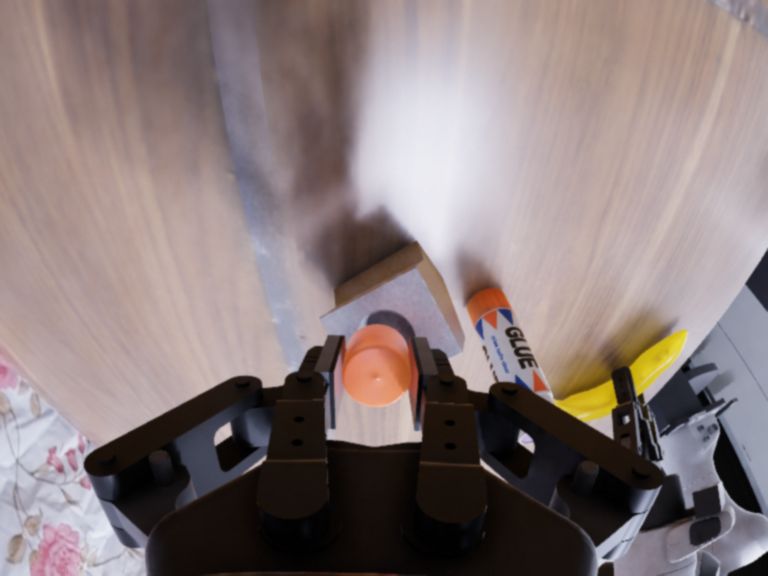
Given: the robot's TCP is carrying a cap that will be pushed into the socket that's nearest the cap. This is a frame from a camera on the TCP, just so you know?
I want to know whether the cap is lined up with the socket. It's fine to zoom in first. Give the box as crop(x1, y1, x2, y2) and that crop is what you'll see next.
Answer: crop(340, 280, 460, 400)
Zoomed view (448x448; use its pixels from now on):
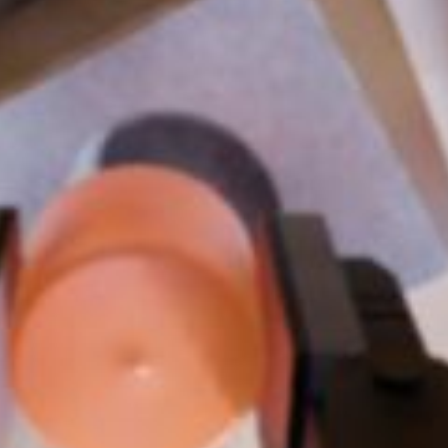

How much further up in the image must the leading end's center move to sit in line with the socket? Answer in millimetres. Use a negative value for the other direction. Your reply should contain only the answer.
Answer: 2.1

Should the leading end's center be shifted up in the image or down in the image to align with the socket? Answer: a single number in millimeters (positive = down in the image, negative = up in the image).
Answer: -2.1

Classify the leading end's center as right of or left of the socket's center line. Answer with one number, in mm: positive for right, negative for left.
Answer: -0.2

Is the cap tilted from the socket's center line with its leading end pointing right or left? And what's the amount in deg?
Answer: left, 15°

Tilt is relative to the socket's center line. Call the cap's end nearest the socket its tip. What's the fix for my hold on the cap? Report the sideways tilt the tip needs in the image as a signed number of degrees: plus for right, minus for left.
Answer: 15°

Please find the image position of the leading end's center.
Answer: (139, 276)

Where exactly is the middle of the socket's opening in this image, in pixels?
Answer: (171, 219)

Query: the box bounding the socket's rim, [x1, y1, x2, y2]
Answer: [64, 111, 282, 322]

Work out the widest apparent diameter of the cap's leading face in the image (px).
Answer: 233 px

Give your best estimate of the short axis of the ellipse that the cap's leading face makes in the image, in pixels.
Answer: 215 px

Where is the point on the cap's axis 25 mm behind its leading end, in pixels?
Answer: (134, 367)

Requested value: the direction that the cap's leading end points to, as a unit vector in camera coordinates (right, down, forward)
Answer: [0.00, -0.20, 0.98]

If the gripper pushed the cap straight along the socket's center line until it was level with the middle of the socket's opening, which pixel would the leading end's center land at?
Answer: (170, 234)
